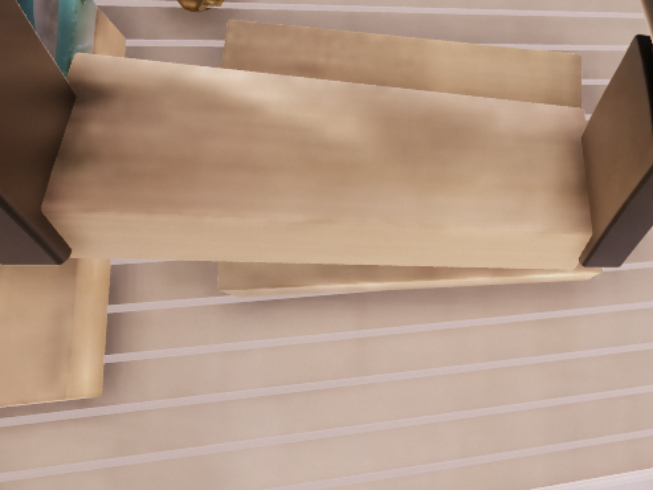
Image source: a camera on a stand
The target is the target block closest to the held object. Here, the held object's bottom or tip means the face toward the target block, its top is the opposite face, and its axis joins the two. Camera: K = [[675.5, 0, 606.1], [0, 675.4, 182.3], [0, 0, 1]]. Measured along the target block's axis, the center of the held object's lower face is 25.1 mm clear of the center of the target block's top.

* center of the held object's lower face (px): (352, 196)
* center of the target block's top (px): (423, 221)
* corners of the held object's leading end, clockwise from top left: (102, 111), (562, 151), (574, 271), (56, 258)
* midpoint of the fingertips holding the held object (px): (353, 231)
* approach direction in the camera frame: [-0.25, 0.26, 0.93]
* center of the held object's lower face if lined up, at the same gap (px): (422, 192)
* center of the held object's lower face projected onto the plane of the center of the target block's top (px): (365, 225)
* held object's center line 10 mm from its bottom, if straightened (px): (345, 180)

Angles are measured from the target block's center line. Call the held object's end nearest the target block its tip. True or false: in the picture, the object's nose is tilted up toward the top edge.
False

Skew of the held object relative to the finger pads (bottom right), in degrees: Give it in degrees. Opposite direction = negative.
-1.7

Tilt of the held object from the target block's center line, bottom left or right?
left

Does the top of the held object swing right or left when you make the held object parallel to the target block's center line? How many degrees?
left, 5.5°

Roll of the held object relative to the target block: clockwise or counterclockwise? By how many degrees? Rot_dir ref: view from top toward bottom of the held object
clockwise, 1.8°

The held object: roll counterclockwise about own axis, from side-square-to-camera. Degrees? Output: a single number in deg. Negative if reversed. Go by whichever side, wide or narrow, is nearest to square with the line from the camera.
-0.9

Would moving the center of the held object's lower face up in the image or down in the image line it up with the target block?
up

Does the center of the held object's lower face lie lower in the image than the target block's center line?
yes
